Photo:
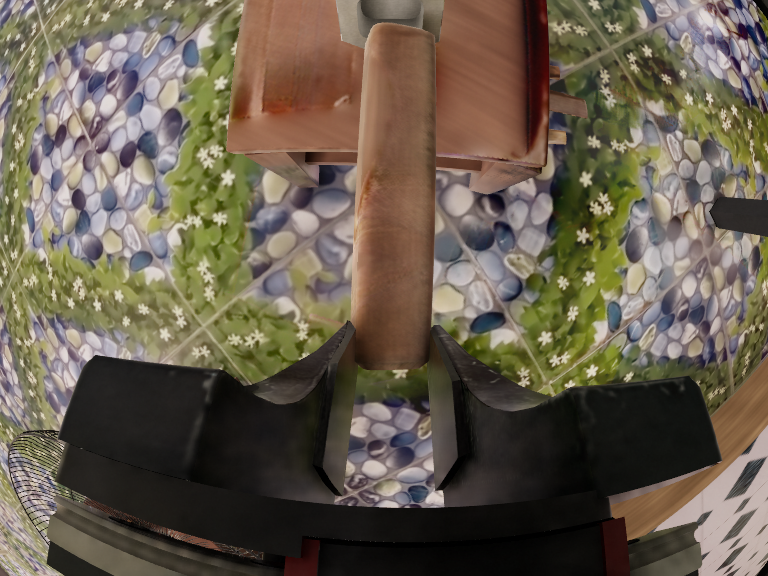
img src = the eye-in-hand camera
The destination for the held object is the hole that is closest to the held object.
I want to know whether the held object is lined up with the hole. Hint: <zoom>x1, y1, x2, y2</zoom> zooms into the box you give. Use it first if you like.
<zoom>230, 0, 570, 340</zoom>
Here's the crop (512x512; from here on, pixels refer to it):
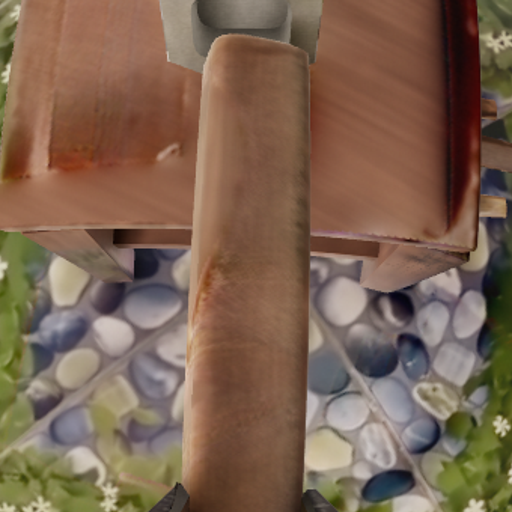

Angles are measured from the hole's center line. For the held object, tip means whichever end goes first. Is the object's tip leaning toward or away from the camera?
It's leaning toward the camera.

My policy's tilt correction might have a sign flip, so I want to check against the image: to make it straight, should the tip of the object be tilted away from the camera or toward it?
The tip should be tilted away from the camera.

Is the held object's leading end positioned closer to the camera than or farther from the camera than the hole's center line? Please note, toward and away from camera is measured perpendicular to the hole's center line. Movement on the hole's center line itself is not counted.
farther

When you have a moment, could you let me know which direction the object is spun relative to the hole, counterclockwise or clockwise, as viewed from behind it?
Clockwise

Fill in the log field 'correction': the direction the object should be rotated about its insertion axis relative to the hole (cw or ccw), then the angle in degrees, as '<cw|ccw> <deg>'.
ccw 16

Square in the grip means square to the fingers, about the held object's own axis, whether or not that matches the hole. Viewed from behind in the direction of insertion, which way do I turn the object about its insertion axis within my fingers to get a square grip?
Anticlockwise

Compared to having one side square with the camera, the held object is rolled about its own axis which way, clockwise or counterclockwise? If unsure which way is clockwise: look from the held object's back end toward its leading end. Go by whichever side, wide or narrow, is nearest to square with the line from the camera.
clockwise
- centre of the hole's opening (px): (241, 28)
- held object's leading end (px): (254, 57)
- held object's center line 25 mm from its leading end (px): (253, 119)
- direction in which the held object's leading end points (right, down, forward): [0.03, -1.00, -0.01]

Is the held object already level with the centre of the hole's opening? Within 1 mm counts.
no
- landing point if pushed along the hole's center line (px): (254, 42)
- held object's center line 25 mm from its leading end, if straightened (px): (254, 107)
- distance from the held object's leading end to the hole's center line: 7.4 mm
